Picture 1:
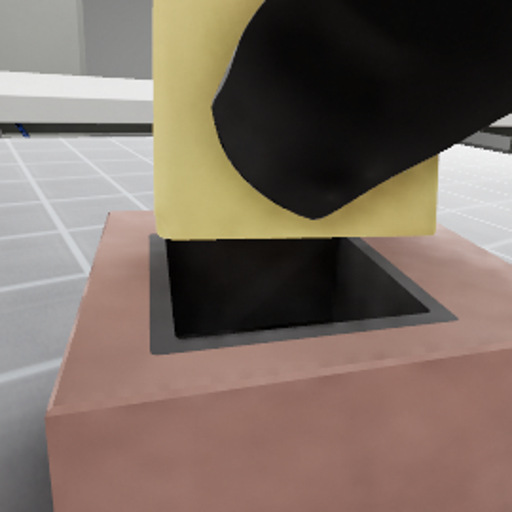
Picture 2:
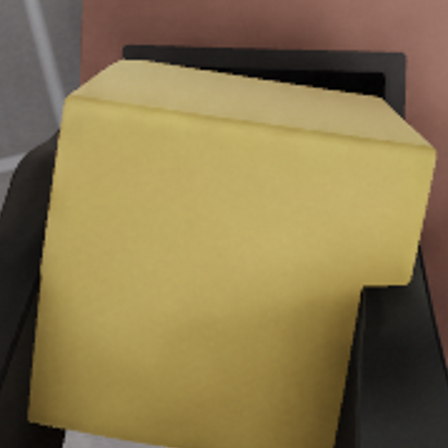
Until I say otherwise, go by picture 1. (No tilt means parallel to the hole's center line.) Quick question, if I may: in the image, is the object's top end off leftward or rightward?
It is off 3° leftward.
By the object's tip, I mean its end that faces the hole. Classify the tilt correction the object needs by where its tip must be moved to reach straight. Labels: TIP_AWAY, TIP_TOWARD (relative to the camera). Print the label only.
TIP_AWAY
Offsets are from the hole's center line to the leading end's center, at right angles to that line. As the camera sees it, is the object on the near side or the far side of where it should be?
the near side
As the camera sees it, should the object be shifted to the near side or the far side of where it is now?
the far side
